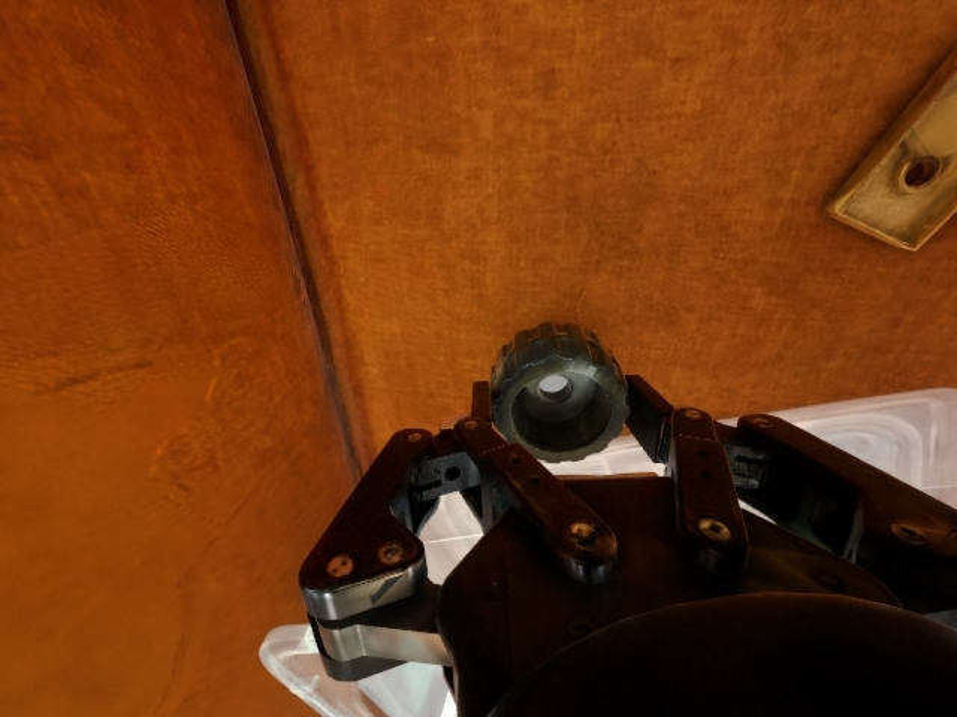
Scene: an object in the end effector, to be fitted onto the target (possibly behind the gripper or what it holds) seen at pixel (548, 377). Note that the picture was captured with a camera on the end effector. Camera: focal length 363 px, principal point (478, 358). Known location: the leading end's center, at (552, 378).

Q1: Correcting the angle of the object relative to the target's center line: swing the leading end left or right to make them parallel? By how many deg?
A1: Right, 4 degrees
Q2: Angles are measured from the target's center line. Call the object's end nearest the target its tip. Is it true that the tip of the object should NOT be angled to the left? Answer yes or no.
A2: yes
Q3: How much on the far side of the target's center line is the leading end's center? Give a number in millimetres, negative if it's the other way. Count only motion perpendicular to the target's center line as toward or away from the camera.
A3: -1
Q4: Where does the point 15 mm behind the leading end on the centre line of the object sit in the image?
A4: (555, 395)
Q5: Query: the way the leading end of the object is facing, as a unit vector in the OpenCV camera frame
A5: [0.07, -0.48, 0.88]
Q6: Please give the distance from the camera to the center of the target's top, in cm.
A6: 18.4 cm
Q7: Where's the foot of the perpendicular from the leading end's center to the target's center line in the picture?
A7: (548, 379)
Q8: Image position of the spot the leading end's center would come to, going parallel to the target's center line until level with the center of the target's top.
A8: (552, 376)
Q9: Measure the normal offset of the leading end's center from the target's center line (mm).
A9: 2 mm
